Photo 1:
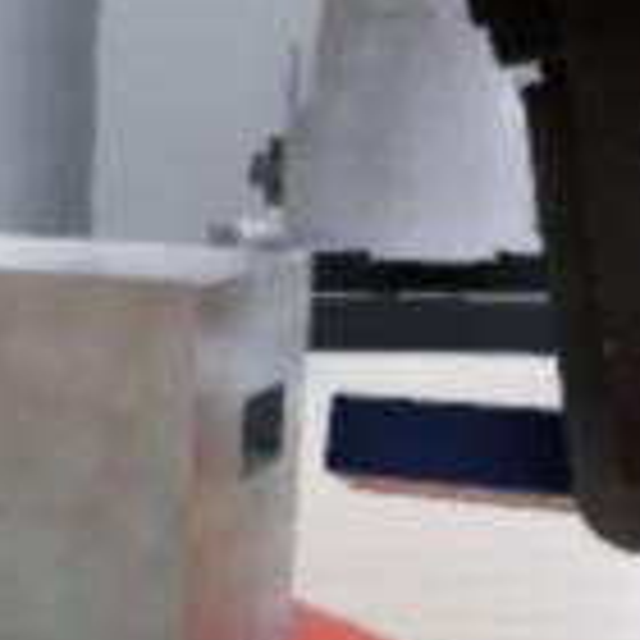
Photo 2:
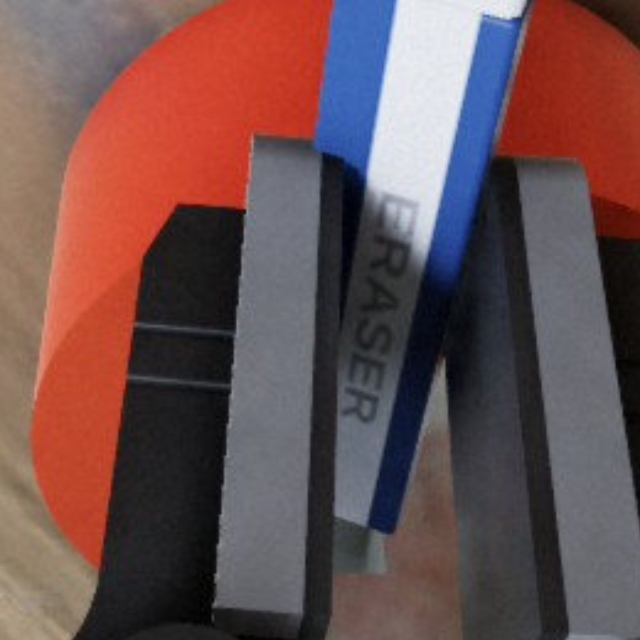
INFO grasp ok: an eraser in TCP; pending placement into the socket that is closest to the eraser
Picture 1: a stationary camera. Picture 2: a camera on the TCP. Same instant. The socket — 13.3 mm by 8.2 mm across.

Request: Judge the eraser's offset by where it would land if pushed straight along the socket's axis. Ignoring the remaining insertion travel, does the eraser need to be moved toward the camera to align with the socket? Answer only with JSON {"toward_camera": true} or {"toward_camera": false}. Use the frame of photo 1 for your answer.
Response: {"toward_camera": false}
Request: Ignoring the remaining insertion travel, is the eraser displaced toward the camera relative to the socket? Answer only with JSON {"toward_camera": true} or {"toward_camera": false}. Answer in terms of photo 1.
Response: {"toward_camera": true}
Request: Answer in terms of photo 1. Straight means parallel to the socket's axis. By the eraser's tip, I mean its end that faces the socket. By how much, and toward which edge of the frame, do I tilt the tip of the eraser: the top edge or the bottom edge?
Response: 2° toward the top edge
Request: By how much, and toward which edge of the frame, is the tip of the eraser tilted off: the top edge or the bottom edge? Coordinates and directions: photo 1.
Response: 2° toward the bottom edge
